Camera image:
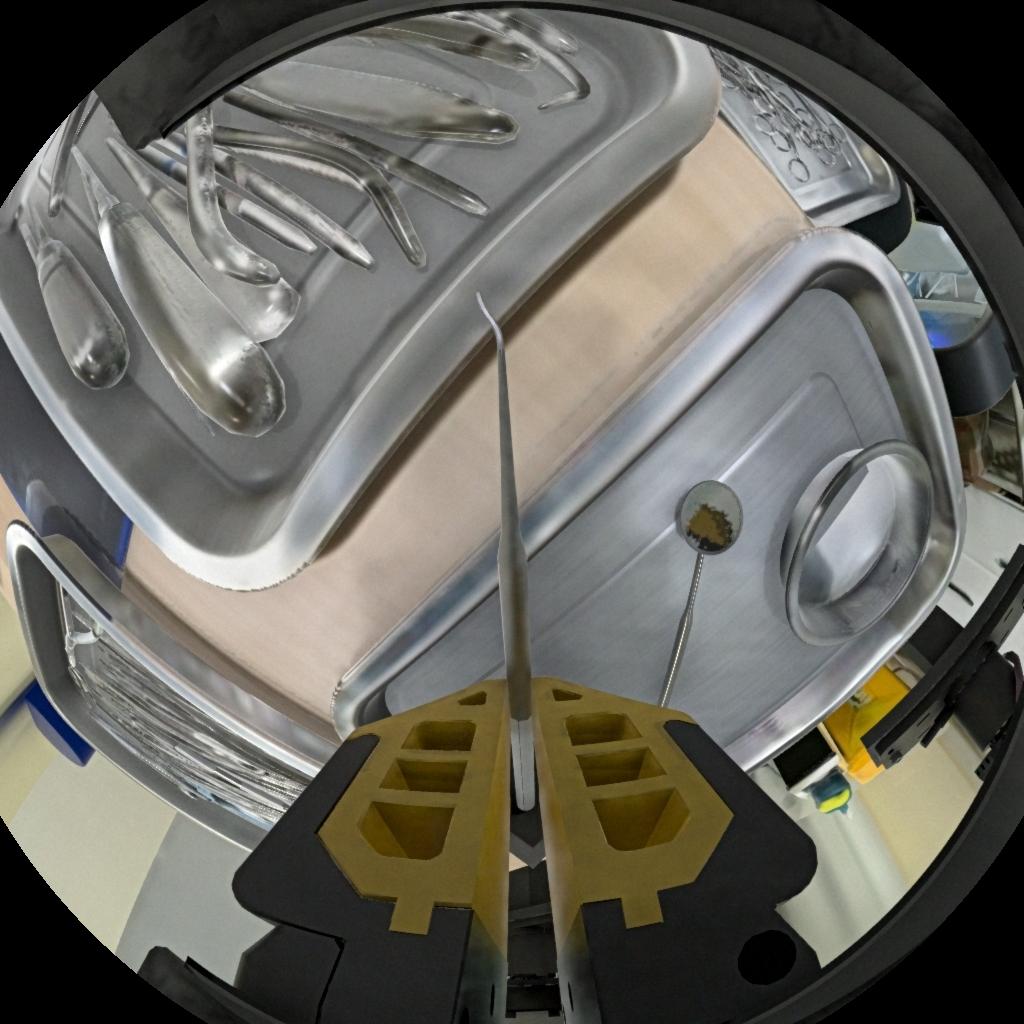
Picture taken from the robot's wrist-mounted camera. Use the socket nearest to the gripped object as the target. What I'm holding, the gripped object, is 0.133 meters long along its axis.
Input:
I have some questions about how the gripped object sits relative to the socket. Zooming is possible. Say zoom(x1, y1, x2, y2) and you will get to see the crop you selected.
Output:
zoom(460, 750, 560, 850)
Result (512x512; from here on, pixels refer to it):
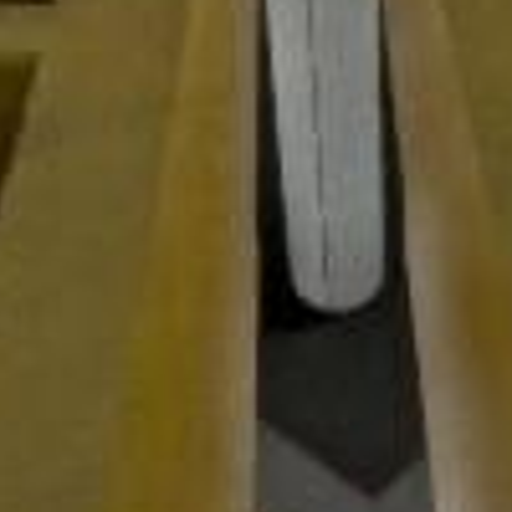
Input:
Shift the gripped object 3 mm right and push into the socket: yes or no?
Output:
No. That move goes the wrong way. Shift the gripped object 3 mm left. Then push it straight in.
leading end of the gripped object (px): [337, 277]
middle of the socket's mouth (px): [285, 260]
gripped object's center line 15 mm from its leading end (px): [331, 163]
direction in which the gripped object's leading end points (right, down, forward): [0.05, 0.92, 0.38]
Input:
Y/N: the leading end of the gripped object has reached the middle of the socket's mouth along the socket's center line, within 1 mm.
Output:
yes
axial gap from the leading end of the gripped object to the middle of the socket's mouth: 0 mm
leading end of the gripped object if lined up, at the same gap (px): [285, 257]
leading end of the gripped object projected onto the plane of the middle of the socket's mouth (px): [337, 280]
